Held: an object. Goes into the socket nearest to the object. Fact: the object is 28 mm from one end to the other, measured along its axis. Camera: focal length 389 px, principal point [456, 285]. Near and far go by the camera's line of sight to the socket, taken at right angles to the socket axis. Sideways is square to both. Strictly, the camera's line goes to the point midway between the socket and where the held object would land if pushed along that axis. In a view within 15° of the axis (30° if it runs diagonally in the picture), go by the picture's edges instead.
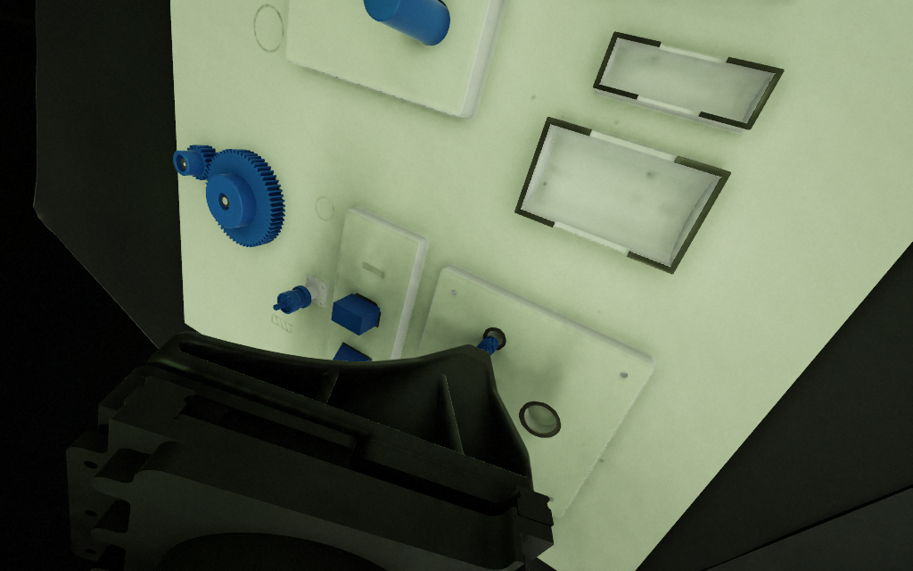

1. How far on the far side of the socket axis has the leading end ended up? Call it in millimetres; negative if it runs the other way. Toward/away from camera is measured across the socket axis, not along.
2.6
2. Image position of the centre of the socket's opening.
[494, 338]
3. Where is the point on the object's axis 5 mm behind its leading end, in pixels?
[487, 347]
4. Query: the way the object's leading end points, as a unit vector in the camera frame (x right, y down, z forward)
[0.45, -0.29, 0.85]
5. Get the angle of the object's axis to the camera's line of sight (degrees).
34 degrees
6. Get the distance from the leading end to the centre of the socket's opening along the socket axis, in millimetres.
1.1 mm
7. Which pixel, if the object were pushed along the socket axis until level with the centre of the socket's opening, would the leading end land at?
[491, 342]
